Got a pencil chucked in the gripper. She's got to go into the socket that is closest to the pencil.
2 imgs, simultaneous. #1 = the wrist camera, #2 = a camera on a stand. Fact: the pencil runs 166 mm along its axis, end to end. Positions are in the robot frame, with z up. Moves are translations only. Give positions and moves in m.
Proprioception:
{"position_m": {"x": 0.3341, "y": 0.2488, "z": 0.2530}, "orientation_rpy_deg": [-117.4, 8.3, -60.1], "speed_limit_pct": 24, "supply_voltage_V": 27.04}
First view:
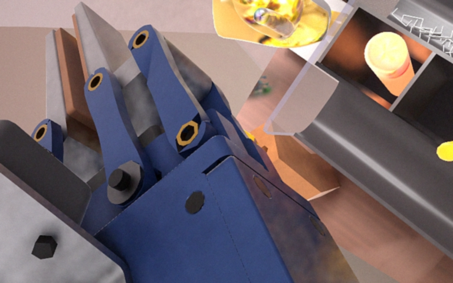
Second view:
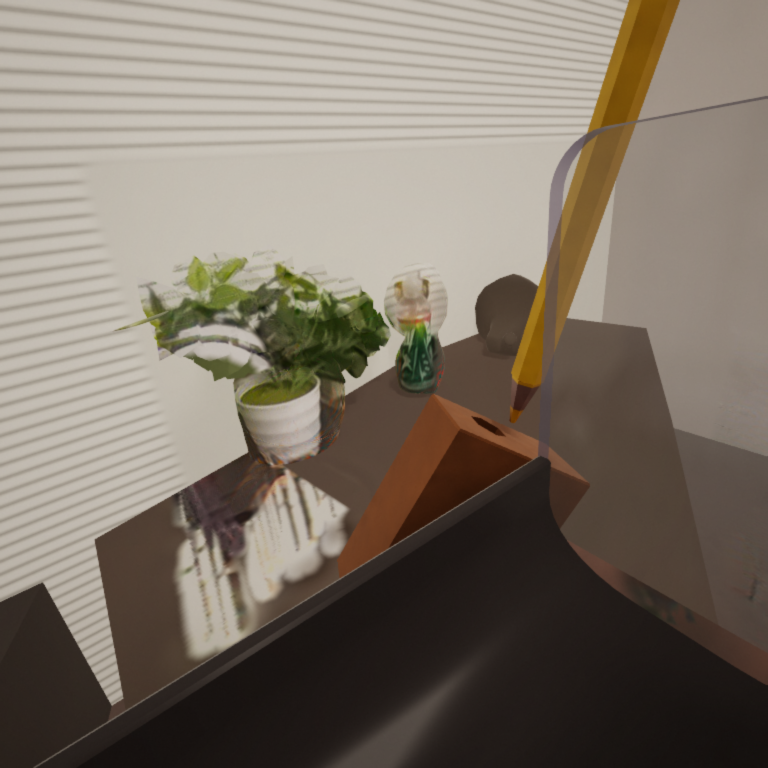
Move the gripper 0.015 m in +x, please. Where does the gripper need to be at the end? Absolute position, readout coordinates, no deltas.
{"x": 0.3491, "y": 0.2488, "z": 0.2530}
